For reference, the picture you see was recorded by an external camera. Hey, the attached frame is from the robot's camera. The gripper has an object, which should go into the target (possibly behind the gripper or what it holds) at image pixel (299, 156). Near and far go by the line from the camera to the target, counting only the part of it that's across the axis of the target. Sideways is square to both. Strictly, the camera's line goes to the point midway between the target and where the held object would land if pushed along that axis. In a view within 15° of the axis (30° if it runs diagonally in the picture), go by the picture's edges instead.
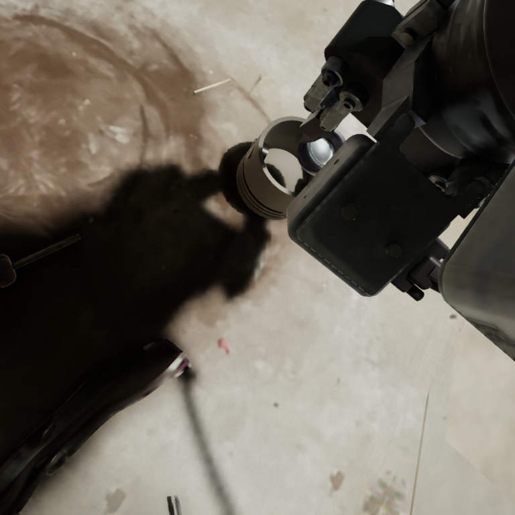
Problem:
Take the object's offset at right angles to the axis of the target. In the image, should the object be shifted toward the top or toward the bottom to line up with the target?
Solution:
Toward the top
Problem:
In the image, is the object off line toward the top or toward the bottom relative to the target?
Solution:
Toward the bottom
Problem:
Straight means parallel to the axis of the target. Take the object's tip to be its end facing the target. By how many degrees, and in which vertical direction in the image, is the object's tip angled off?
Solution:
4° up
